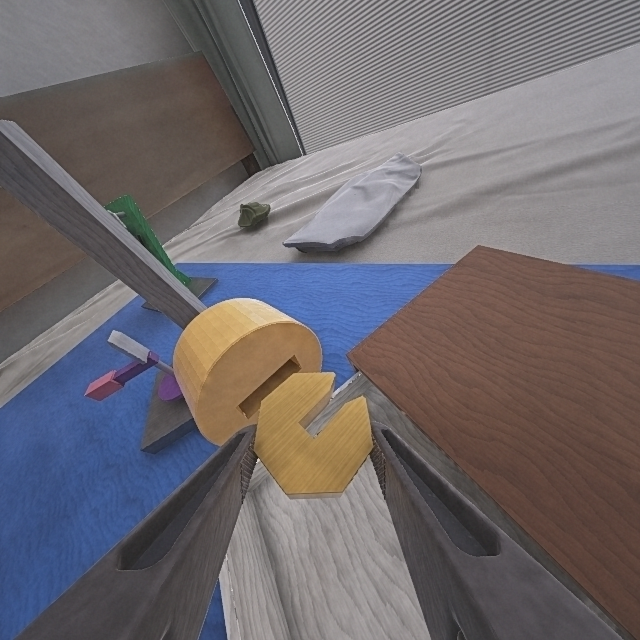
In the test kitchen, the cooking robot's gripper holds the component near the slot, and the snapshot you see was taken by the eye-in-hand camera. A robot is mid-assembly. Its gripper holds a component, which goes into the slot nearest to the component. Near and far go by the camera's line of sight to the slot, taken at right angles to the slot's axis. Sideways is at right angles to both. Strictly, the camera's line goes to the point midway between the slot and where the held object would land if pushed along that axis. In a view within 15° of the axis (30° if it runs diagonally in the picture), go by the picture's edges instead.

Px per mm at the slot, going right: 1.7

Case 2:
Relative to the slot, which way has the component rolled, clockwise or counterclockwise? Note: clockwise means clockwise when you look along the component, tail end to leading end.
Clockwise
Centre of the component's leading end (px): [280, 393]

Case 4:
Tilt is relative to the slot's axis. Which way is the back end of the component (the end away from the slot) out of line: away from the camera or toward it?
Away from the camera
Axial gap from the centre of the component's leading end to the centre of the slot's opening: 2.96 cm

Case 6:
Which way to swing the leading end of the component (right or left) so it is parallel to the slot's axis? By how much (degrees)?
0°

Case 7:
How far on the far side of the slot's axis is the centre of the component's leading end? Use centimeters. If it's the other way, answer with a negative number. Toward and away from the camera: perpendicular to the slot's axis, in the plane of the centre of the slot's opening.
-2.55

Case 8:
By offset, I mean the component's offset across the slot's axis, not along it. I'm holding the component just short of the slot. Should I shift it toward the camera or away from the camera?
I should shift it away from the camera.
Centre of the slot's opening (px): [271, 386]
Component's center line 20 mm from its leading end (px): [310, 424]
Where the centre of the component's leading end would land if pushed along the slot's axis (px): [250, 363]
